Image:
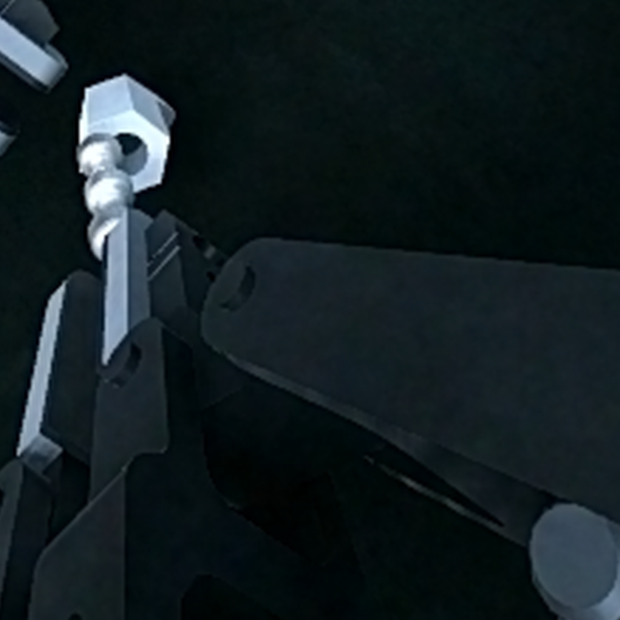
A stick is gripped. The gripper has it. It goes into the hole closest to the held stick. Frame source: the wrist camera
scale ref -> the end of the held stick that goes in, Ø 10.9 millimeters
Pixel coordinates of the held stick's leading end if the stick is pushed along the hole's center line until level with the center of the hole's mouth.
[98, 148]
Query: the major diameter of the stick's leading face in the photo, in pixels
45 px
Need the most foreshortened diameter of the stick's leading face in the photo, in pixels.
38 px
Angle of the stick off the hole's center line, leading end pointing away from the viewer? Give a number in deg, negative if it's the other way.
-9
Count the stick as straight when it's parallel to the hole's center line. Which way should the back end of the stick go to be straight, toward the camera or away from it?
Toward the camera, by 9°.
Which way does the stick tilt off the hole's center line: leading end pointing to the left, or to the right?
Left
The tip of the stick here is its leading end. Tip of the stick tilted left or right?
Left
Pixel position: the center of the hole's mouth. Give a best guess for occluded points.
[125, 155]
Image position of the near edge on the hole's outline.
[122, 132]
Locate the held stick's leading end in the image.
[98, 151]
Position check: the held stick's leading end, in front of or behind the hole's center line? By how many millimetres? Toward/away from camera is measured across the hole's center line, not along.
In front, 3 mm
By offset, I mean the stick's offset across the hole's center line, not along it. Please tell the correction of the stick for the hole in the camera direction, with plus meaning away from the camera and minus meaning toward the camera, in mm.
+3 mm
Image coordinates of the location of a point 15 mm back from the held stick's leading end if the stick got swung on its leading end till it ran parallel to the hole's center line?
[100, 176]
